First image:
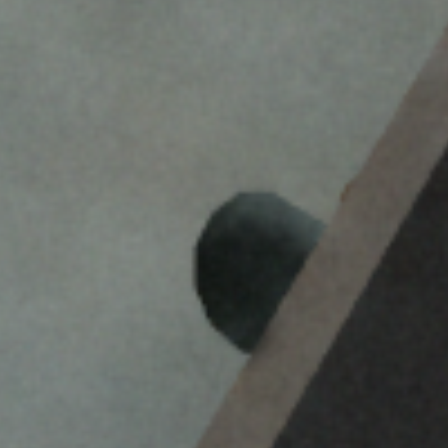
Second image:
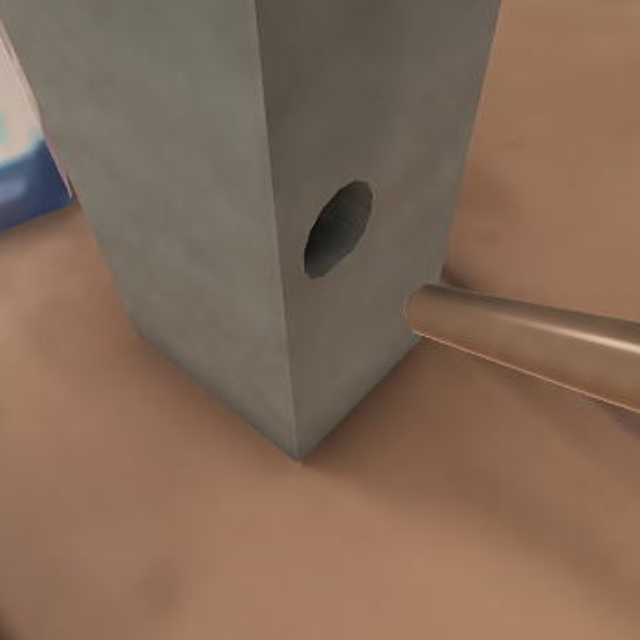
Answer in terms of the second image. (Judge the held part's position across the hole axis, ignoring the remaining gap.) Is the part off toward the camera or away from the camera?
away from the camera
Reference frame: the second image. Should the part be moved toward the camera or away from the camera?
toward the camera
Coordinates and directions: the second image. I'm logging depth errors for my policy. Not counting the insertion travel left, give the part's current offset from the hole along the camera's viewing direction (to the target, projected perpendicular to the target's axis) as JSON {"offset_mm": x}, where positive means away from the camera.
{"offset_mm": 0.9}
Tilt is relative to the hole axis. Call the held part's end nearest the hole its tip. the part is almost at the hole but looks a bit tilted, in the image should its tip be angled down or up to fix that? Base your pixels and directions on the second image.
its tip should be angled up.
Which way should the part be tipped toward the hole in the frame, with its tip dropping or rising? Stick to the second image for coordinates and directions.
rising
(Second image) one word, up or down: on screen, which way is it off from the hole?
down
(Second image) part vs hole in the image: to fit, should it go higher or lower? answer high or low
high
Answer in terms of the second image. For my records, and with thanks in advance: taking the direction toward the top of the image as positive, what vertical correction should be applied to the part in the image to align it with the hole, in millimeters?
+3.5 mm
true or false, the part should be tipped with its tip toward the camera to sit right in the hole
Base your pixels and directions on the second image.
true
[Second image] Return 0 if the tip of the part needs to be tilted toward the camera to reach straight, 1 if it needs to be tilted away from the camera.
0
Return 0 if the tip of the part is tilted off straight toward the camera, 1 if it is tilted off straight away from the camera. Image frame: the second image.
1
